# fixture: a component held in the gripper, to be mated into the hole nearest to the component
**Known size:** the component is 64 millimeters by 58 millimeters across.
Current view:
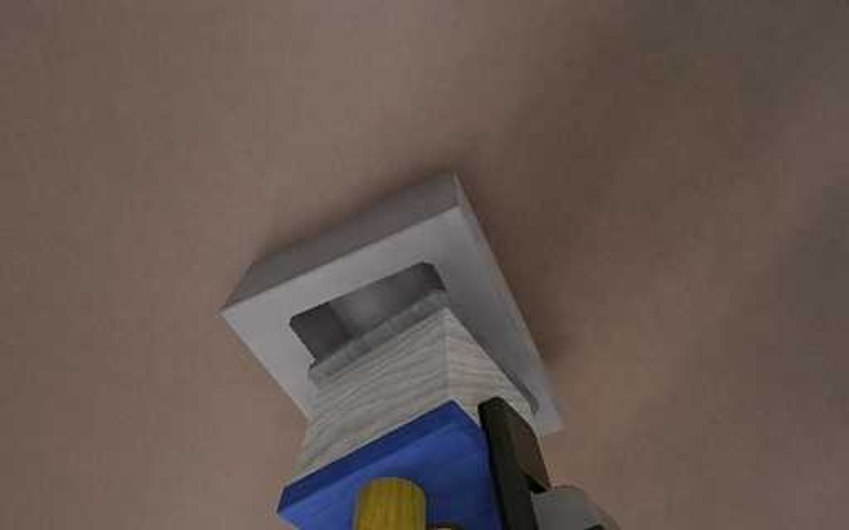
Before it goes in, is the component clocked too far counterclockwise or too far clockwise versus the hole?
counterclockwise
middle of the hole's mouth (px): (396, 355)
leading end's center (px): (425, 386)
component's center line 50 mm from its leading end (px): (424, 520)
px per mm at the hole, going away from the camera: 2.0
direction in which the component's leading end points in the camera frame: [0.01, -0.48, 0.87]
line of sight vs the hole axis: 40°
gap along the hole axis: 16.2 mm
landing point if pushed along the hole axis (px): (425, 356)
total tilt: 0°
